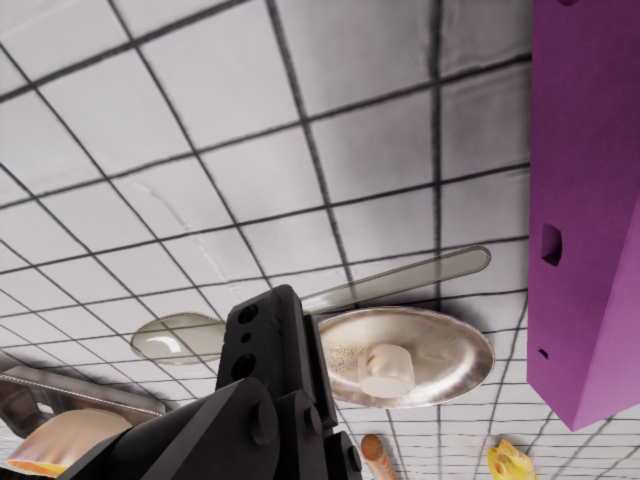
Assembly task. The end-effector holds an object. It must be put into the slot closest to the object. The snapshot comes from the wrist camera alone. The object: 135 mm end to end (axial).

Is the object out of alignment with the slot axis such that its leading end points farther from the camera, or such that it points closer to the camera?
closer
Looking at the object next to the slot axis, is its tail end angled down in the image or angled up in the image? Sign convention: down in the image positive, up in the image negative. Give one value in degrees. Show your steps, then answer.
Leading end at [491, 255]
50 mm back along its center line: [329, 299]
If it were straight, that would be at [333, 331]
The difference has a component of 32.6 px up in the image
At about 3.28 px/mm, that's 32.6 / 3.28 = 9.9 mm
Its tail end leans asin(9.9 / 50) = 11° that way, so its leading end points down in the image
=> -11
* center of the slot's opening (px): [551, 246]
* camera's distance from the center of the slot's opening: 9.8 cm
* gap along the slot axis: 15.1 mm
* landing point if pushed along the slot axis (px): [541, 231]
